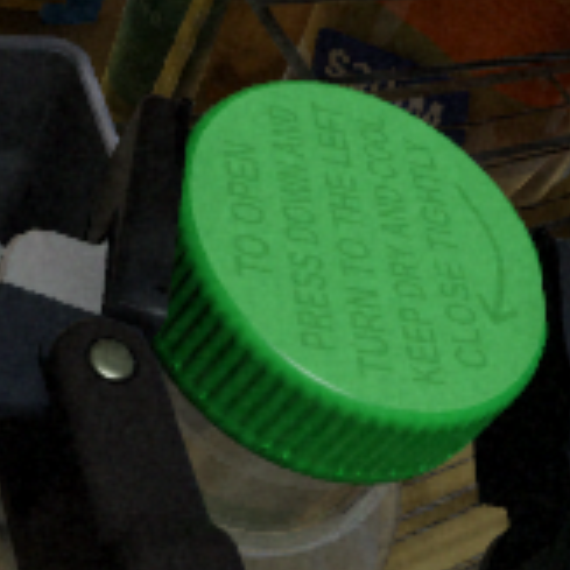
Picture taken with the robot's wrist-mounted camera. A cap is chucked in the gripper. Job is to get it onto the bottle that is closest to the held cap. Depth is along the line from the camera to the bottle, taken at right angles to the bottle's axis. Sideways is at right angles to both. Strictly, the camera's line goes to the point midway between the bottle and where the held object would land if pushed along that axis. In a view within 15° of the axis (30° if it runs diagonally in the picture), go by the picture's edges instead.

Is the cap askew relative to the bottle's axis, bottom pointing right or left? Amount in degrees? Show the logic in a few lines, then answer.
Bottom at (320, 300)
10 mm back along its center line: (353, 262)
If it were straight, that would be at (349, 260)
The difference has a component of 4.8 px right
At about 7.18 px/mm, that's 4.8 / 7.18 = 0.7 mm
Its rear end leans asin(0.7 / 10) = 4° that way, so its bottom points left
So: Left, 4 degrees

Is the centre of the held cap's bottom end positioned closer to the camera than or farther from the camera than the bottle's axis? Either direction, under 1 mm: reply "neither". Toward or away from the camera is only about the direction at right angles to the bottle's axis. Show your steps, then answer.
Bottom at (320, 300), bottle at (287, 338)
Gap along the axis ≈ 8.3 mm
Pushed straight on, it lands at (297, 332)
Its miss has a component of 10.6 px farther from the camera
Scale that way ≈ 4.99 px/mm
Offset = 10.6 / 4.99 = 2.1 mm
So: Farther

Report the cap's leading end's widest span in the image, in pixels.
408 px

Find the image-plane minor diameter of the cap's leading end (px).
294 px

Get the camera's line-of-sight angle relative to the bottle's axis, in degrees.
42 degrees

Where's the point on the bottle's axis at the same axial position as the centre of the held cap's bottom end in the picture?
(310, 306)
